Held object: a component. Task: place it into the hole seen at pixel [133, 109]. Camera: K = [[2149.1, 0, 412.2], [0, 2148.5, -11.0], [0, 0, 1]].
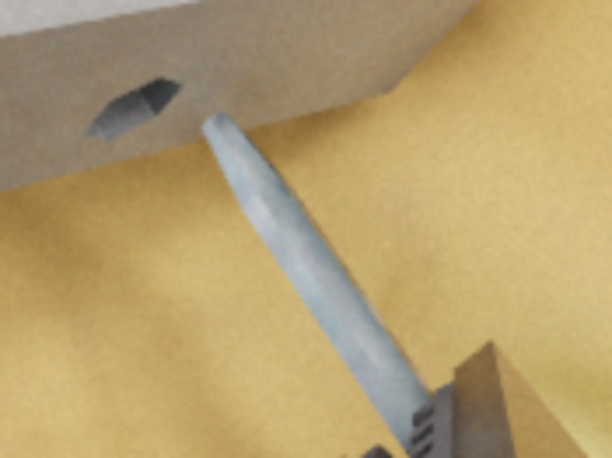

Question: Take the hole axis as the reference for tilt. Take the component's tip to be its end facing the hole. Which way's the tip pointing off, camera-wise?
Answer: Away from the camera.
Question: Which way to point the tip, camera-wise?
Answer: Toward the camera.
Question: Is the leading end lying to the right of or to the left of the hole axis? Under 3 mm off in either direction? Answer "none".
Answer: Right
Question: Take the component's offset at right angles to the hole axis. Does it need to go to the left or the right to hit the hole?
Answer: left
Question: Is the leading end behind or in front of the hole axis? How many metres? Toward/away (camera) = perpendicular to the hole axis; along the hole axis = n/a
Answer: 0.0080 m behind
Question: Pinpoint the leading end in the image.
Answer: (215, 120)
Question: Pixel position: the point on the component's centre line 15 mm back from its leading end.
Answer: (317, 271)
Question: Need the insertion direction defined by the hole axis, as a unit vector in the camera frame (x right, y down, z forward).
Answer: [-0.54, -0.78, 0.31]
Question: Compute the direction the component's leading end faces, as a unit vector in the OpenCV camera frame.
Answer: [-0.55, -0.74, 0.39]
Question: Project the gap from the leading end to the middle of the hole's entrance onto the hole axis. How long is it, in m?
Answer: 0.0016 m
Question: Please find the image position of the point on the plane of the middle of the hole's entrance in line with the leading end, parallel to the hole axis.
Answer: (204, 105)
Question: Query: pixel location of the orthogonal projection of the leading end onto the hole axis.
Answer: (144, 126)
